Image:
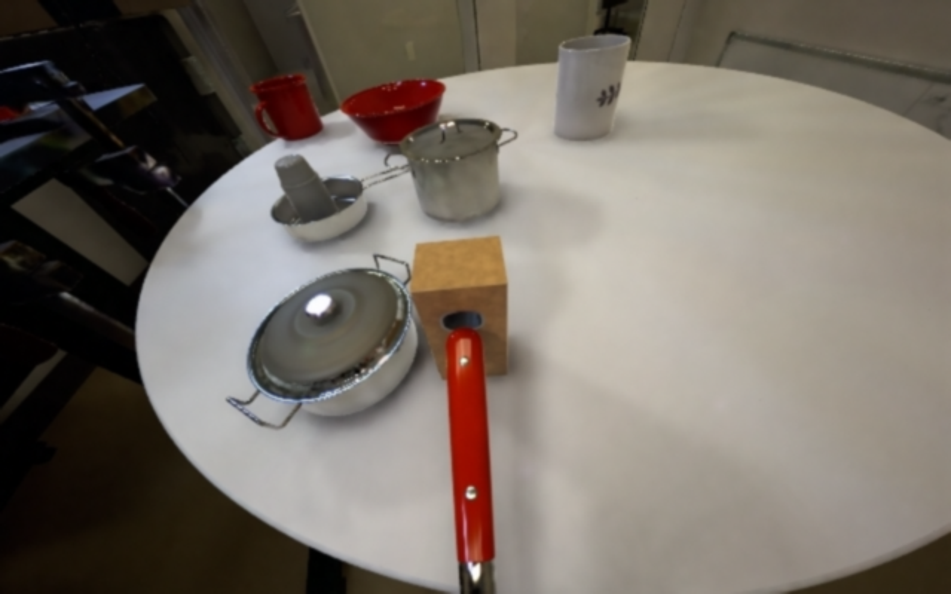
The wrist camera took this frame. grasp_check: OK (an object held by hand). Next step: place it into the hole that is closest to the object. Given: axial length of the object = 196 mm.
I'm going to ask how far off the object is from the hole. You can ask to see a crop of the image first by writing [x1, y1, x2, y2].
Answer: [320, 270, 540, 490]
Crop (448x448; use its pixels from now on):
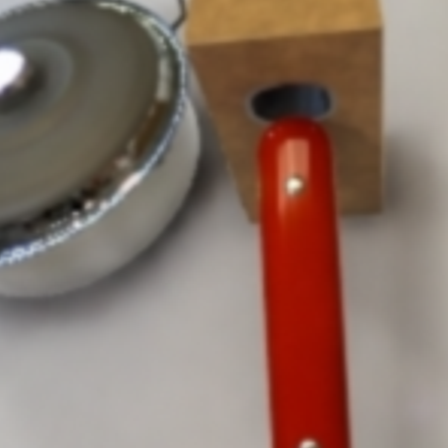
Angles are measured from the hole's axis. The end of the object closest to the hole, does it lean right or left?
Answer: It leans left.
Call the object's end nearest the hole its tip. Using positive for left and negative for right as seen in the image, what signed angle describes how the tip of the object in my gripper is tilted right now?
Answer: 1.9°
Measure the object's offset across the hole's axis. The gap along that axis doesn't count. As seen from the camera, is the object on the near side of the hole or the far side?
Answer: far
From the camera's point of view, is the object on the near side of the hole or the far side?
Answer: The far side.
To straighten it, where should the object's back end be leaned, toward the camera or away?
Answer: It should be leaned toward the camera.
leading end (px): [293, 118]
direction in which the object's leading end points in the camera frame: [-0.07, -0.88, 0.46]
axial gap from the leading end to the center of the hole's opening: 1.4 mm
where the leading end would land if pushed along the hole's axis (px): [293, 113]
